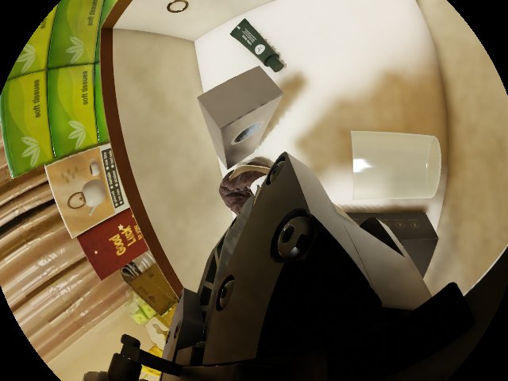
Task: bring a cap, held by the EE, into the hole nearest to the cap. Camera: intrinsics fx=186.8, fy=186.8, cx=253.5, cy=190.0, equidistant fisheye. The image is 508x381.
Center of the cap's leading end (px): (262,182)
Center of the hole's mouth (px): (247,132)
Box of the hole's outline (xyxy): [234, 122, 261, 142]
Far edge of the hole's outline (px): (249,136)
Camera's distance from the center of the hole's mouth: 10.6 cm
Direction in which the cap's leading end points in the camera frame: [-0.41, -0.82, 0.39]
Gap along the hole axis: 27.9 mm
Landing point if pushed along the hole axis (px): (234,143)
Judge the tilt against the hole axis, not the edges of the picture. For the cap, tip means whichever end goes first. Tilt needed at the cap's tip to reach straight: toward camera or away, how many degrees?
Toward, 26°
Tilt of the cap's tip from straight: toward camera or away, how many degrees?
Away, 26°
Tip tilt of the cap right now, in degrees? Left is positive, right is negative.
-5°
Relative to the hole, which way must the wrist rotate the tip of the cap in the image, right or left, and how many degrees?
Left, 5 degrees
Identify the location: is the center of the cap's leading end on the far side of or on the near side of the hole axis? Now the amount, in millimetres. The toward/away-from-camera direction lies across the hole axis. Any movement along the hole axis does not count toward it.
Hard to tell from this view: probably between 4.0 mm to the near side and 7.0 mm to the far side. I'd look again from closer, or from another side.
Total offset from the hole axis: 9.6 mm
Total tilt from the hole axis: 26°
